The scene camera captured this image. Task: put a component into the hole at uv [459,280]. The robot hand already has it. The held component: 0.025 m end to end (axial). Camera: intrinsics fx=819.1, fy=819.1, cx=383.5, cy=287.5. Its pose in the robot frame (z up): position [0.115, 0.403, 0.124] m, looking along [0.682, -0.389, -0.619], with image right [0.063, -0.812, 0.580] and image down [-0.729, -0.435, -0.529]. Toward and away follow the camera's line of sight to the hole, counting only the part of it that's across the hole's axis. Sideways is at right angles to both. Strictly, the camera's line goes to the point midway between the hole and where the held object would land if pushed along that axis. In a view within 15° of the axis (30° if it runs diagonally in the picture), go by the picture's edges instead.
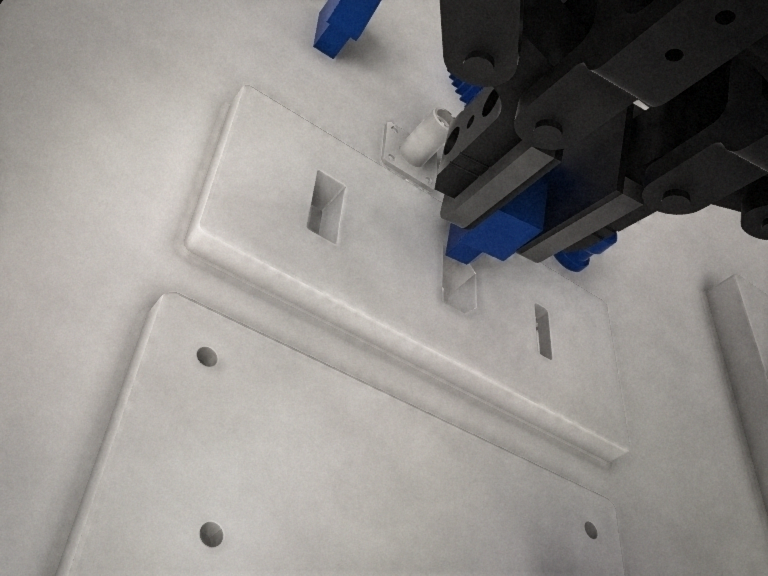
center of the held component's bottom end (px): (464, 233)
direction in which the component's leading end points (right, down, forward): [-0.44, 0.39, 0.81]
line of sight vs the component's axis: 43°
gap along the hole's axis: 3.9 mm
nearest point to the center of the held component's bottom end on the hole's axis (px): (470, 271)
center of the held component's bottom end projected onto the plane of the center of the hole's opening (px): (454, 242)
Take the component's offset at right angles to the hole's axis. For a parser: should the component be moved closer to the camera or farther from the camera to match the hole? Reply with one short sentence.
It should be moved closer to the camera.
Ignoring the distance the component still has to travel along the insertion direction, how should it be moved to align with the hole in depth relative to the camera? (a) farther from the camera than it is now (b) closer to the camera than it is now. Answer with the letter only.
b
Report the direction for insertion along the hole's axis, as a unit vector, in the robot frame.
[0.00, 0.00, -1.00]
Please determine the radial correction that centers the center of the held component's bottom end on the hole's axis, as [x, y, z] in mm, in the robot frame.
[-11.8, -1.9, 0.0]
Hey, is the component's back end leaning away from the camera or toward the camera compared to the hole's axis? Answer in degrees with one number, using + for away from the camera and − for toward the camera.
-16
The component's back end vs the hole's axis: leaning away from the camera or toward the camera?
toward
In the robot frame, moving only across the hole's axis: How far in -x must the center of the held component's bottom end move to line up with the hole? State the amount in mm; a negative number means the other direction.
11.8
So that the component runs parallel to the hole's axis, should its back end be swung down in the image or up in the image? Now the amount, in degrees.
up, 1°
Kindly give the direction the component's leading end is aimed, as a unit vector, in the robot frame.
[0.24, -0.13, -0.96]
